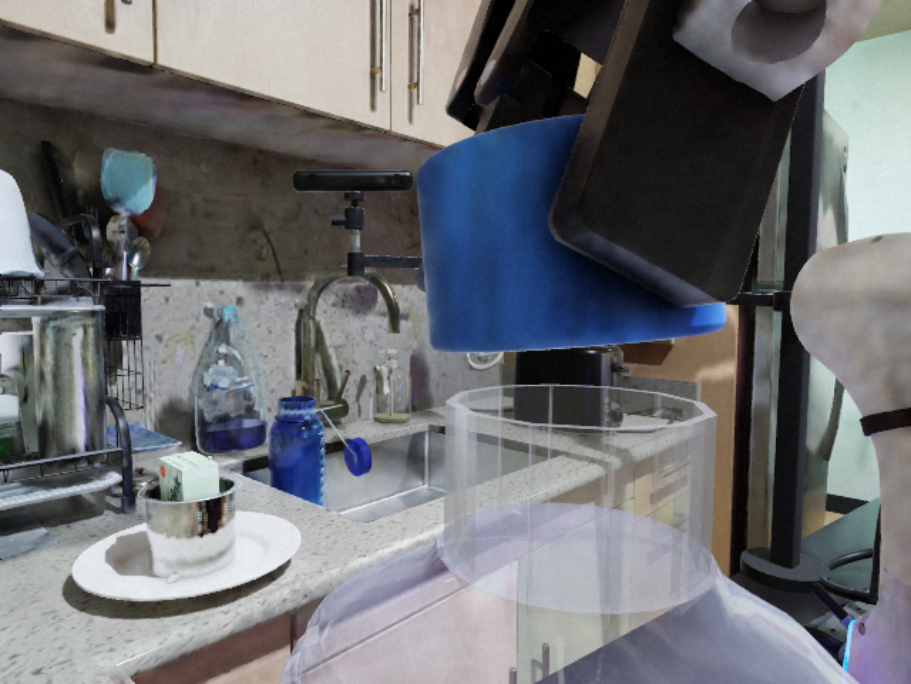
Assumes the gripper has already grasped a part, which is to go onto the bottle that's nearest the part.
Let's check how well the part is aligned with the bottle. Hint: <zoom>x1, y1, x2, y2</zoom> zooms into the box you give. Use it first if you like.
<zoom>310, 40, 860, 590</zoom>
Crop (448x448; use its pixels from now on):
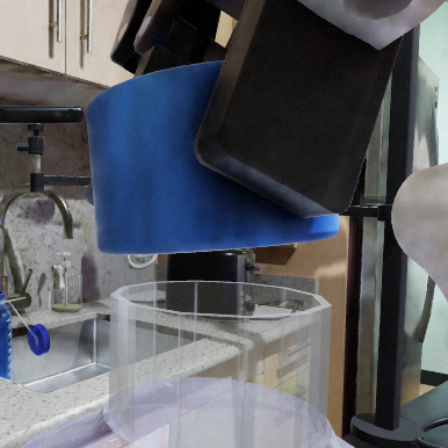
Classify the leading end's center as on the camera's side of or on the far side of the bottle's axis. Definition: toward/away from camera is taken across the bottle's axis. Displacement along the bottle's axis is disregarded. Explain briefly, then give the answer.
Leading end at [214, 245], bottle at [215, 295]
Gap along the axis ≈ 8.1 mm
Pushed straight on, it lands at [213, 290]
Its miss has a component of 4.8 px away from the camera
Scale that way ≈ 0.89 px/mm
Offset = 4.8 / 0.89 = 5.4 mm
Answer: far side
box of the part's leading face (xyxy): [99, 235, 339, 258]
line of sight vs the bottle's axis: 81 degrees
